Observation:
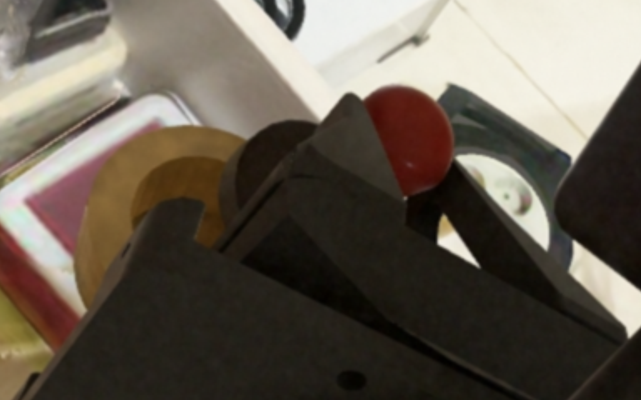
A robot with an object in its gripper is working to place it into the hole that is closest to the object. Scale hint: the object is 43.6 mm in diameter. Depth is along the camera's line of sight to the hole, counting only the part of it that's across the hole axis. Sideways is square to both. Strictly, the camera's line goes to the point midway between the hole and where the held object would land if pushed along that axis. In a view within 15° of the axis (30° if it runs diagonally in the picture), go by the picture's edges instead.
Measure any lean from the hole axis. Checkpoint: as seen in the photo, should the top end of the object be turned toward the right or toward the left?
left

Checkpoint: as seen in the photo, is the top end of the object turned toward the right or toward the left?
right

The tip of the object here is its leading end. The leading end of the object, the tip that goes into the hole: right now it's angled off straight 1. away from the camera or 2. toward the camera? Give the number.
1

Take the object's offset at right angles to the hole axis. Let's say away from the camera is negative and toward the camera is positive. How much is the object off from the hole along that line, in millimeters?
+4.4 mm

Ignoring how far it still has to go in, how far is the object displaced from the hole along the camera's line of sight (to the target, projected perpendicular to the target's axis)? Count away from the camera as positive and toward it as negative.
-4.4 mm

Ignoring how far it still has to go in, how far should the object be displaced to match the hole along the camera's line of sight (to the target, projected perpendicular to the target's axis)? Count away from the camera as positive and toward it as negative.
+4.4 mm

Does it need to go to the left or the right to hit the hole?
left

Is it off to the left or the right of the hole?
right

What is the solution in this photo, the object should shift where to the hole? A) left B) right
A
